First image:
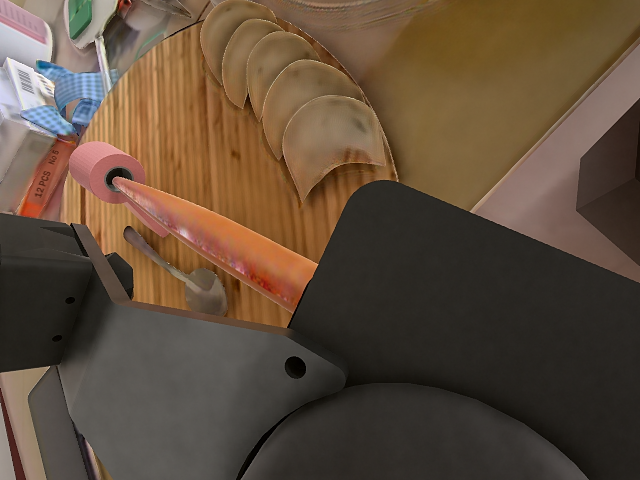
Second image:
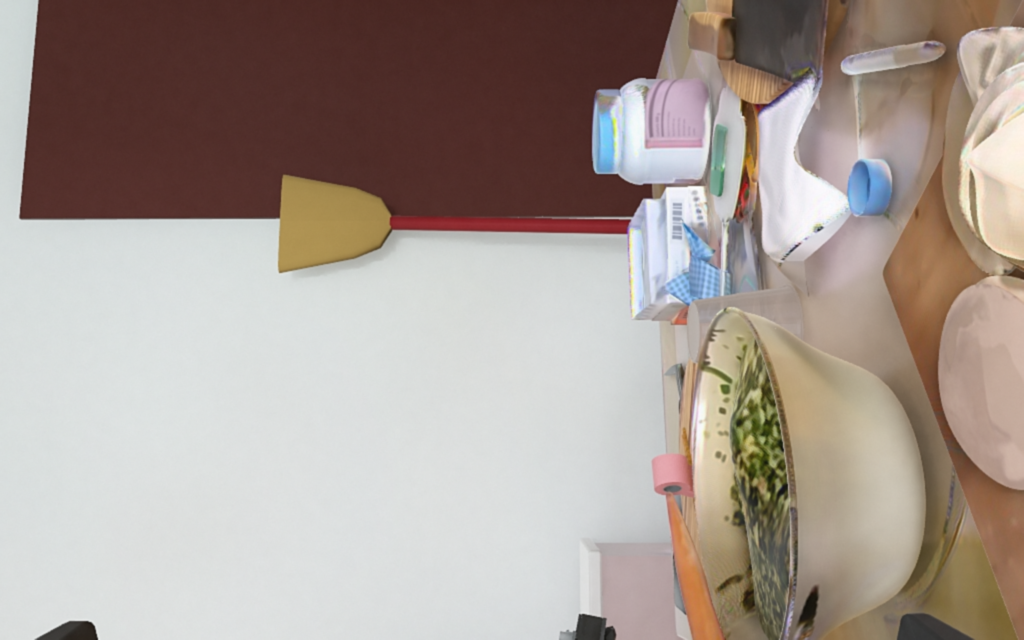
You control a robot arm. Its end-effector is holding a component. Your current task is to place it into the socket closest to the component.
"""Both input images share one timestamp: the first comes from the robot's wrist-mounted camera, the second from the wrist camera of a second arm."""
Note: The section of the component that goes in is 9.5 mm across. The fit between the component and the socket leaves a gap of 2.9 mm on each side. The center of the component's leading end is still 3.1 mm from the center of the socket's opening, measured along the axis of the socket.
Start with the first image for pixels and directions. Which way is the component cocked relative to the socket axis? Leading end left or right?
Left

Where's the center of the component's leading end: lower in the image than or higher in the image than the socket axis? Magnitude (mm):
Higher, 2.3 mm

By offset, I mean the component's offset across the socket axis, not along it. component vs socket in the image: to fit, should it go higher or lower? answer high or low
low

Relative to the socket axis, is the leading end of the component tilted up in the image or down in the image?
Up

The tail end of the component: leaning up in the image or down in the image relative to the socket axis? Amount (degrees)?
Down, 7 degrees
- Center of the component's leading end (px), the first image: (115, 180)
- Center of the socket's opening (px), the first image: (119, 179)
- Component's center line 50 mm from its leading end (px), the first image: (171, 212)
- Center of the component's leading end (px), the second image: (668, 492)
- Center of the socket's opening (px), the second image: (672, 488)
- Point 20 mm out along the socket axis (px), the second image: (674, 509)
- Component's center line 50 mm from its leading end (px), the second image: (682, 544)
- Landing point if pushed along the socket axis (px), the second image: (668, 489)
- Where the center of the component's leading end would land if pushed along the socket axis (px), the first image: (112, 178)

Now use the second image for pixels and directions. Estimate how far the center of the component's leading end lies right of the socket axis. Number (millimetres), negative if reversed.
-3.9

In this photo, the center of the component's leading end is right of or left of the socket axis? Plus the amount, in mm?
Left, 3.9 mm
